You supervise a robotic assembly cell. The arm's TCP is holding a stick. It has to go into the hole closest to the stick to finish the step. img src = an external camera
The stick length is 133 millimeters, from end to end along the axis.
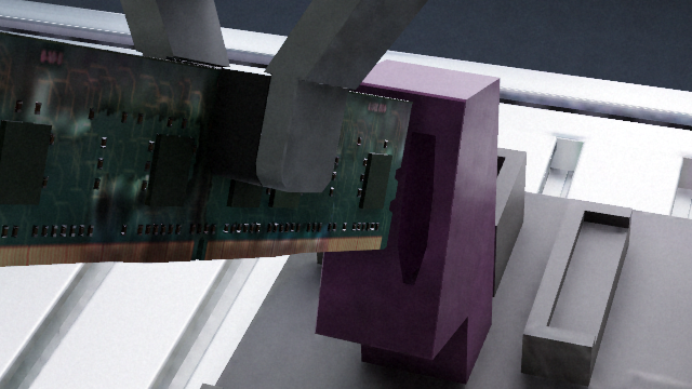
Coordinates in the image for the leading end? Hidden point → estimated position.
[396, 175]
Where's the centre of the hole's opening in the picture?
[416, 209]
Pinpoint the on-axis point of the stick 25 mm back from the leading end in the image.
[342, 171]
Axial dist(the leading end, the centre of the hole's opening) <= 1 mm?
no
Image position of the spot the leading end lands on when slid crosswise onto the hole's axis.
[394, 228]
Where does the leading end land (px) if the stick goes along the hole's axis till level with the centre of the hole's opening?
[418, 159]
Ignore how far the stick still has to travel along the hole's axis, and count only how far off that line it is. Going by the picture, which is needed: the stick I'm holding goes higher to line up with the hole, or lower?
lower
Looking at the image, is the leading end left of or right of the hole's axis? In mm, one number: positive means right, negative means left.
0.3
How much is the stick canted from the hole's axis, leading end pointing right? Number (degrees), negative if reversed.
9
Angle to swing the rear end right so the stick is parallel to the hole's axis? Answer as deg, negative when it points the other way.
9
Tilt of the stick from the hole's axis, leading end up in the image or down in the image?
down
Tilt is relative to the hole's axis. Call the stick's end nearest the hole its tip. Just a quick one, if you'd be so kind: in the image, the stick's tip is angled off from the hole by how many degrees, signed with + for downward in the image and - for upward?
+12°
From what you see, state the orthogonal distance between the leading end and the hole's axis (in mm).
11.3
